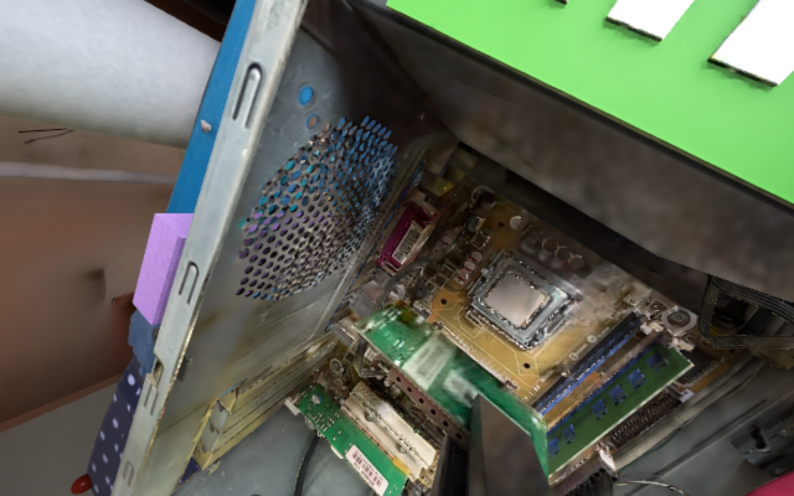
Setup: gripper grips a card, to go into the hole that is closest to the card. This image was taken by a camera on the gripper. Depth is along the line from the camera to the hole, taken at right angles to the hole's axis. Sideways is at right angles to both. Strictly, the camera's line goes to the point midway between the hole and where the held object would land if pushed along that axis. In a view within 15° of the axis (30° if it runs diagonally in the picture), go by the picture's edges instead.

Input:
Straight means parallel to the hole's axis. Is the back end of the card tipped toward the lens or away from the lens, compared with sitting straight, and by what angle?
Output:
Toward the lens, 4°
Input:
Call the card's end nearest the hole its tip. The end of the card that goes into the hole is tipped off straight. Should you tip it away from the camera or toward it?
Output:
toward
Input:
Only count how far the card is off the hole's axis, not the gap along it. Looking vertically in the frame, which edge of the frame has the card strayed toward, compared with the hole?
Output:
The top edge
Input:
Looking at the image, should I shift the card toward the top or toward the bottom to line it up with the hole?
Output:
Shift it toward the bottom of the image.
